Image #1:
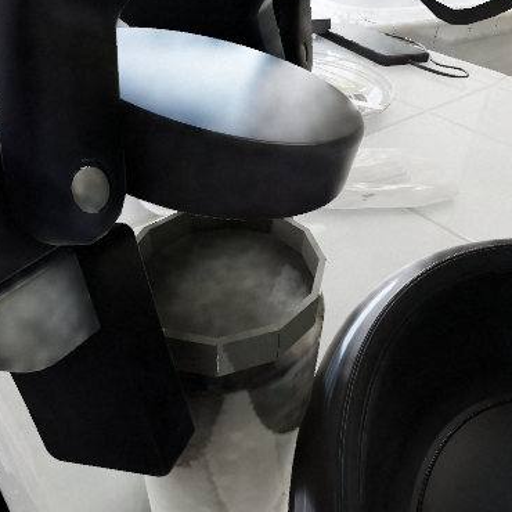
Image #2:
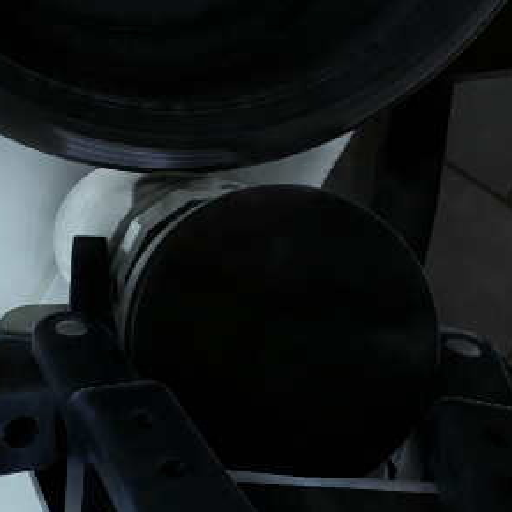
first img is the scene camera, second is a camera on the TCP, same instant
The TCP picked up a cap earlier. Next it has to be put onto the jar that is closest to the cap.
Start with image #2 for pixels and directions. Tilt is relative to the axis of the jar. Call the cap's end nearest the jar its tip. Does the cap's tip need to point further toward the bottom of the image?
No

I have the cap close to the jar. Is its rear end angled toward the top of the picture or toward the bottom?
Top

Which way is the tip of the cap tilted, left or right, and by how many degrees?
Right, 5 degrees

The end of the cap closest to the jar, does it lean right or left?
It leans right.

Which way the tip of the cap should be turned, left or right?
It should be turned to the left.

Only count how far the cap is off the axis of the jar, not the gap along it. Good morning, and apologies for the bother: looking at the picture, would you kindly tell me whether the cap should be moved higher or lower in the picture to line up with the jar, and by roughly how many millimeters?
Higher, by 1.9 mm

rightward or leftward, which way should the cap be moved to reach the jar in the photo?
rightward

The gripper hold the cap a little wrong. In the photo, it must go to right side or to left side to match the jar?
Right side

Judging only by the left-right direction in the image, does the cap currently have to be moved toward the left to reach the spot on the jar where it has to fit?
No
